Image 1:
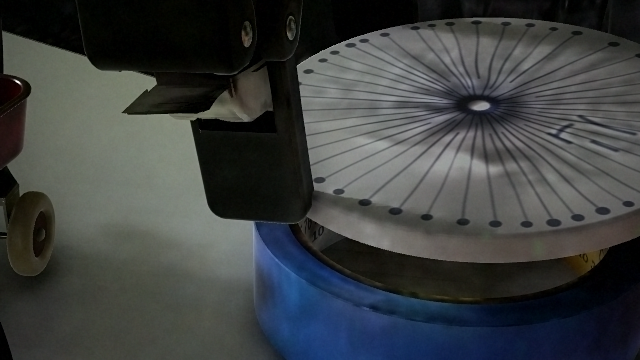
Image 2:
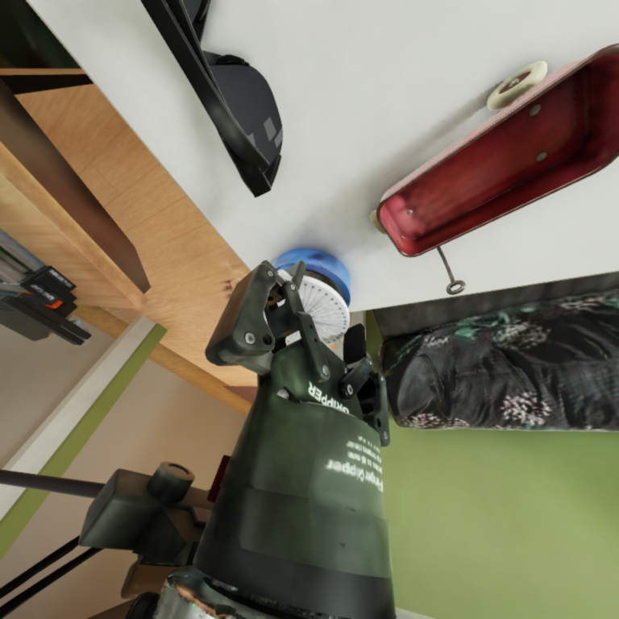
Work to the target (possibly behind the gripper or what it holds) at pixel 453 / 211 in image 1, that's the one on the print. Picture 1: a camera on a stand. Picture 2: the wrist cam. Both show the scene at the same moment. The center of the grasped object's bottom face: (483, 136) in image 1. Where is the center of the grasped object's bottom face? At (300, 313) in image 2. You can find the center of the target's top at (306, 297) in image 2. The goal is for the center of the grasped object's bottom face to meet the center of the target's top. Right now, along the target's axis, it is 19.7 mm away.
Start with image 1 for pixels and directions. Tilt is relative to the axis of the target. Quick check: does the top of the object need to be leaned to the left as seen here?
No.

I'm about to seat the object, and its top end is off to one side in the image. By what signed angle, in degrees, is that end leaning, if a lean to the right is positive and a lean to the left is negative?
-4°

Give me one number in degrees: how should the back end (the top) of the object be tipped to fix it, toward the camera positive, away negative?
-5°

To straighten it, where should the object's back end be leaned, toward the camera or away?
It should be leaned away from the camera.
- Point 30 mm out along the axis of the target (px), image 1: (463, 95)
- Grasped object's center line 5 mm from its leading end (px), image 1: (483, 117)
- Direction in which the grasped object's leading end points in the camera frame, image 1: [0.06, 0.85, 0.52]
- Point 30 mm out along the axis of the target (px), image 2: (301, 318)
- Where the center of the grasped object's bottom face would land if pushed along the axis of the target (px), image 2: (304, 300)
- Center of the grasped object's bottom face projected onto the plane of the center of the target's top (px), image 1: (476, 211)
